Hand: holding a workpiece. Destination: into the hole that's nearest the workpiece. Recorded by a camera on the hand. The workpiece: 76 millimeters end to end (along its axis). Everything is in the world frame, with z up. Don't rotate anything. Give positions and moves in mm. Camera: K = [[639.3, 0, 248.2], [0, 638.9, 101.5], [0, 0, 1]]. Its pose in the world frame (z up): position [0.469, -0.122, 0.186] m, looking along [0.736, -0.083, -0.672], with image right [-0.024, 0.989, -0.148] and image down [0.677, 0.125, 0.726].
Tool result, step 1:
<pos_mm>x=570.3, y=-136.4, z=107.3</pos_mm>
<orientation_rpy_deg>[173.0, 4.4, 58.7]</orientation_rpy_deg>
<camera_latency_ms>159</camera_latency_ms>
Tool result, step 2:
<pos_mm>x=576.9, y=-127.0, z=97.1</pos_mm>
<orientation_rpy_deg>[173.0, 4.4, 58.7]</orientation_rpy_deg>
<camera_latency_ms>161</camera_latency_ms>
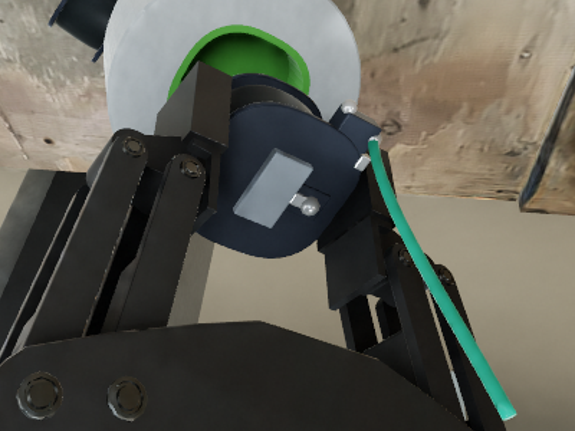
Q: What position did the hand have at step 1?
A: x=570.3, y=-136.4, z=107.3
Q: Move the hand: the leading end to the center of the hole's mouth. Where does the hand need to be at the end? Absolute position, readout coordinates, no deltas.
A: x=584.0, y=-133.1, z=77.9
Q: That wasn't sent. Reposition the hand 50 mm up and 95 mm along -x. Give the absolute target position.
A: x=481.9, y=-127.0, z=147.1
